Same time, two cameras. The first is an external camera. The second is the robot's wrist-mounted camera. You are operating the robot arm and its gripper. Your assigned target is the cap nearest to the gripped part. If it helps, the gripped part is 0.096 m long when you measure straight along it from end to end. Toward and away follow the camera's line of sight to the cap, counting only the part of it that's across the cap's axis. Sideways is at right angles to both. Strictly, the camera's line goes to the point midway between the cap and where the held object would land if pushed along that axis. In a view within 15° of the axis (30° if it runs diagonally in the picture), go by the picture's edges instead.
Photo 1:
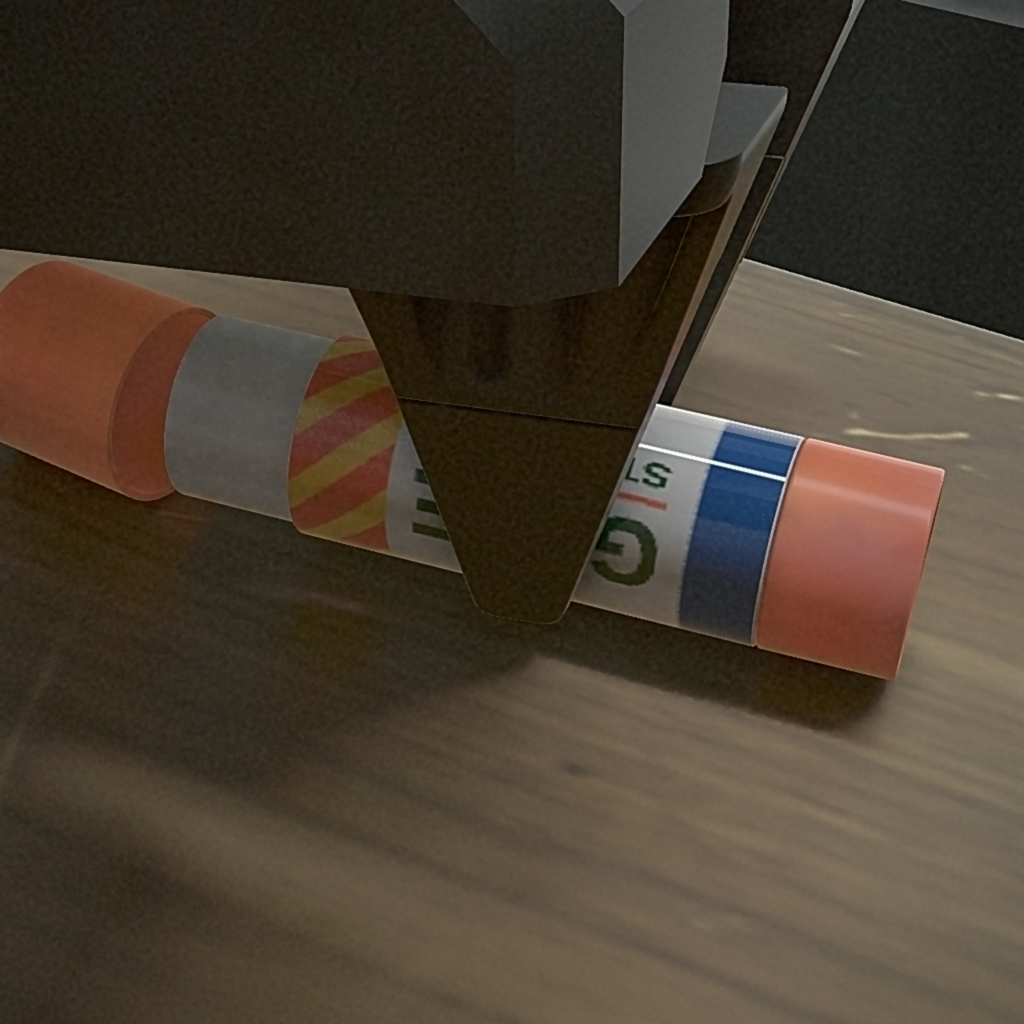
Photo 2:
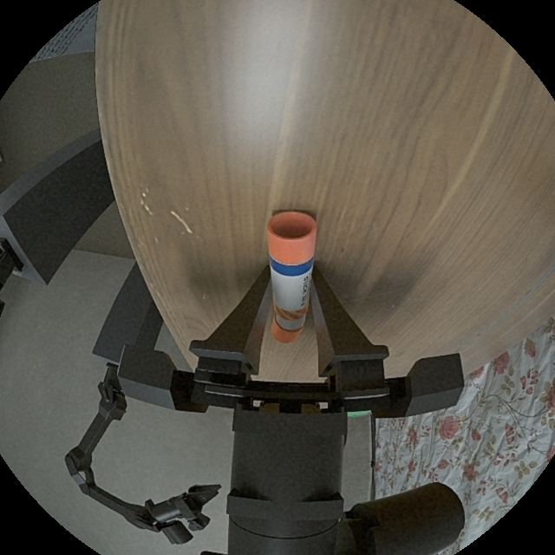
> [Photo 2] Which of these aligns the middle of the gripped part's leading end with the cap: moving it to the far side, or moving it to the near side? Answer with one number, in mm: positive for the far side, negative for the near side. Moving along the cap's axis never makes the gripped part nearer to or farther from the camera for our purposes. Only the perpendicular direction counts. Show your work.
Photo 2: leading end at (290, 317), cap at (290, 318)
Photo 1: leading end at (205, 405), cap at (174, 405)
Let g be the gap along the axis, d the offset away from photo 2's camera, and s the offset to the right in photo 2
s ≈ 0.1 mm
In photo 2 it looks 1.3 mm out along the axis: 0.54 g + 0.84 d = 1.3
In photo 1 it looks 3.9 mm out along the axis: 0.84 g + 0.14 d - 0.53 s = 3.9
Solving: g = 5.0 mm, d = -1.7 mm
Final answer: 1.7
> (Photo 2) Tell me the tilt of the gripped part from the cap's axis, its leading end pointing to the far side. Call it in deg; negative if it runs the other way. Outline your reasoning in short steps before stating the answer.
Leading end at (290, 317)
50 mm back along its center line: (291, 279)
If it were straight, that would be at (306, 280)
The difference has a component of 4.3 px to the near side
At about 1.09 px/mm, that's 4.3 / 1.09 = 3.9 mm
Its rear end leans asin(3.9 / 50) = 4° that way, so its leading end points to the far side
Final answer: 4
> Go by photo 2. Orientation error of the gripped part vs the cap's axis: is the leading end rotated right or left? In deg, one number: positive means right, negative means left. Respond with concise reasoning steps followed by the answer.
Leading end at (290, 317)
50 mm back along its center line: (291, 279)
If it were straight, that would be at (306, 280)
The difference has a component of 14.0 px left
At about 1.47 px/mm, that's 14.0 / 1.47 = 9.5 mm
Its rear end leans asin(9.5 / 50) = 11° that way, so its leading end points right
Final answer: 11
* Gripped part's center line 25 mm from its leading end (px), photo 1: (380, 446)
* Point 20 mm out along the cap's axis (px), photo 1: (295, 452)
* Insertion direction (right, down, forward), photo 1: [-0.86, -0.33, 0.38]
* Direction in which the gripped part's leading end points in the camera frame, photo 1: [-0.95, -0.23, 0.22]
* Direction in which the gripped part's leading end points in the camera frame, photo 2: [0.04, 0.65, 0.76]
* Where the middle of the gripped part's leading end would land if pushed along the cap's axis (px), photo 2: (289, 320)
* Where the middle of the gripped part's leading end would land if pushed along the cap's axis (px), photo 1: (176, 393)
